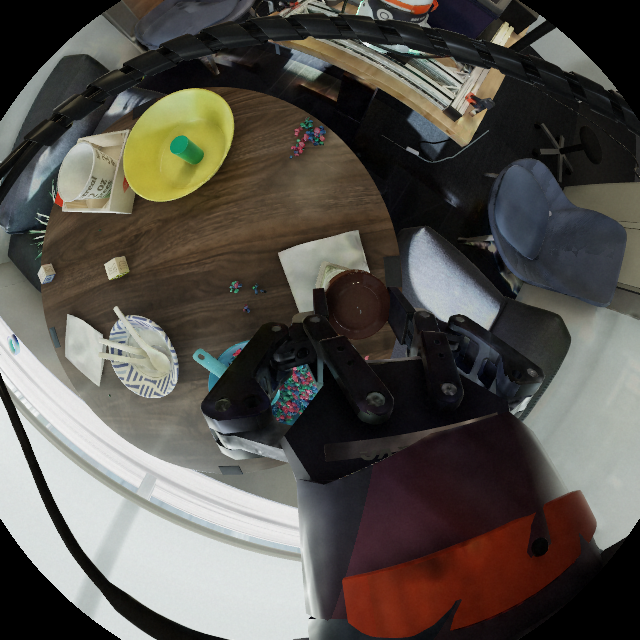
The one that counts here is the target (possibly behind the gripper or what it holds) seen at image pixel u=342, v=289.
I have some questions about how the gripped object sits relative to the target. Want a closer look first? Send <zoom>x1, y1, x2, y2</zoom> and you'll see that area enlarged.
<zoom>250, 190, 390, 330</zoom>
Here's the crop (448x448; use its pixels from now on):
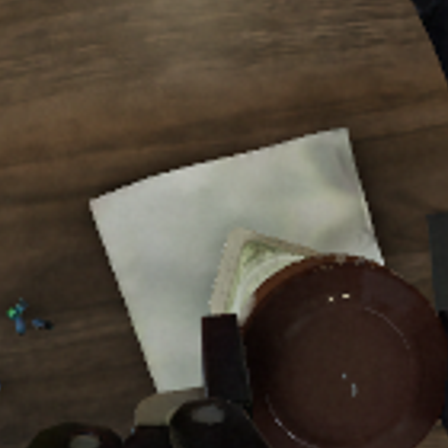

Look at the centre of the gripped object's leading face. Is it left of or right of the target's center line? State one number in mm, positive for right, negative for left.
-7.1
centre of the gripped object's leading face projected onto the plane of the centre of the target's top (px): (274, 291)

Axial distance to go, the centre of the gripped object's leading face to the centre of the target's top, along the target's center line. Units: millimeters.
Can't tell exactly when looking along the axis: roughly 90 to 119 mm. A side view would settle it.

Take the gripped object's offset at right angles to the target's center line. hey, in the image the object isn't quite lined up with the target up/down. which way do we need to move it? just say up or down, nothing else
down

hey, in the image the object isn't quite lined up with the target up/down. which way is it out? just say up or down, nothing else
up

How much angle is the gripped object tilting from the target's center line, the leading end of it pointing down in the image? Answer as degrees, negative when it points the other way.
-2
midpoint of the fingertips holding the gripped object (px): (333, 353)
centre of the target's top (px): (294, 317)
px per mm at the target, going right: 2.9
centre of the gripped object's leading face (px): (334, 360)
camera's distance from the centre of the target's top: 28.2 cm
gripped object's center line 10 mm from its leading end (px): (342, 372)
